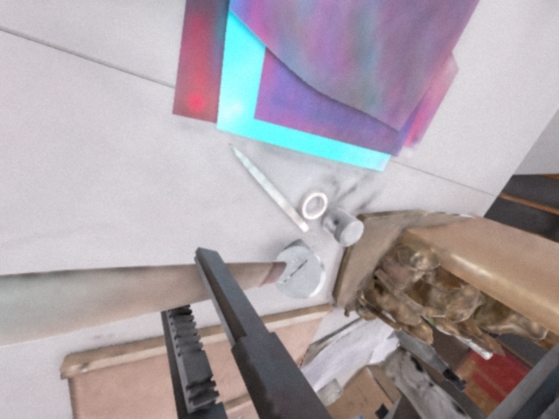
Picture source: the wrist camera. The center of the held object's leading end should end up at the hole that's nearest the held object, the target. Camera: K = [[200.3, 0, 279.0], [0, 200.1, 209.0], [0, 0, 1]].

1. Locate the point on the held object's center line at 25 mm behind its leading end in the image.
(286, 271)
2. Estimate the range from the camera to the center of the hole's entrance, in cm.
28.5 cm
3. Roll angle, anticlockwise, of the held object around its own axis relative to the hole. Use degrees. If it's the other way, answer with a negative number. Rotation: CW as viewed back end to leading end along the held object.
8
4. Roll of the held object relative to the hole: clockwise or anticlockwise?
anticlockwise
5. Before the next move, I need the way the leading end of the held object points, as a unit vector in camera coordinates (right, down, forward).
[0.42, 0.22, 0.88]
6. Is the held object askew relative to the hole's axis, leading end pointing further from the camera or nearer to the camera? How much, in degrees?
2° nearer
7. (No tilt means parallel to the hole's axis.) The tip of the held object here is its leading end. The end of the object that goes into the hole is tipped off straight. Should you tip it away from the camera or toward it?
away
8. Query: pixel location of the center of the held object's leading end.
(294, 270)
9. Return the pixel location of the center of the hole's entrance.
(295, 271)
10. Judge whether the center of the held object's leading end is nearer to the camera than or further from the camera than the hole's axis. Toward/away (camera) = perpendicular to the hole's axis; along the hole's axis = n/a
nearer
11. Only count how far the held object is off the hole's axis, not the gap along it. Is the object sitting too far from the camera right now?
No
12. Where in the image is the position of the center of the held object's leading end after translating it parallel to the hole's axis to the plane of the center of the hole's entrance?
(298, 271)
